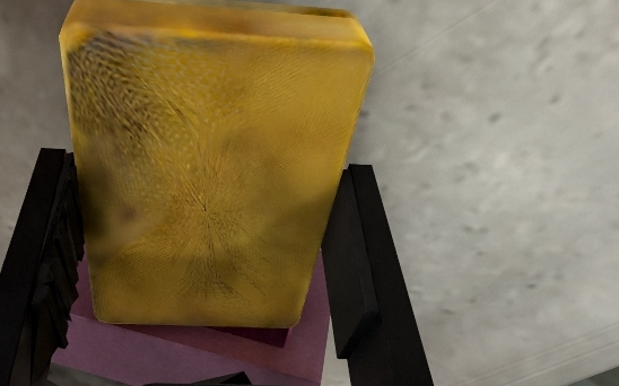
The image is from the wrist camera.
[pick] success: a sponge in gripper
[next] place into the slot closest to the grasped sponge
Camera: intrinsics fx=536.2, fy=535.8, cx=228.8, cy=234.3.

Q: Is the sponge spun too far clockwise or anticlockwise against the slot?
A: anticlockwise

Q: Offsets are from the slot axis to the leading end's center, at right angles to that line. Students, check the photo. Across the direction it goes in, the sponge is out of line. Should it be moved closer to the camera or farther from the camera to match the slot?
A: Farther
